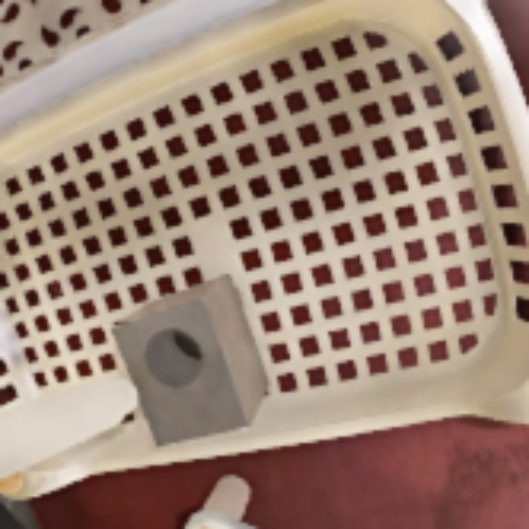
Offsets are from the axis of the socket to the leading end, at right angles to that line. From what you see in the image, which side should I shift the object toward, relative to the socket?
The right
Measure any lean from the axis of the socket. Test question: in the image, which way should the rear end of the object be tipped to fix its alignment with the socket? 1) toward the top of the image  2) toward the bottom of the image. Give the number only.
2
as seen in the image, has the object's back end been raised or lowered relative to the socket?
it's been raised.
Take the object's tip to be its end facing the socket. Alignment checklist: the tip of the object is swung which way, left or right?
right
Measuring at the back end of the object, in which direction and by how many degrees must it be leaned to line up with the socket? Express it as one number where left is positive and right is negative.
-4.7°
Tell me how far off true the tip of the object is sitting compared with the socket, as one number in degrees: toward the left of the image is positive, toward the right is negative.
-4.7°
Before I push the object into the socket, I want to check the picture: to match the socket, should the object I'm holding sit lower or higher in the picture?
higher
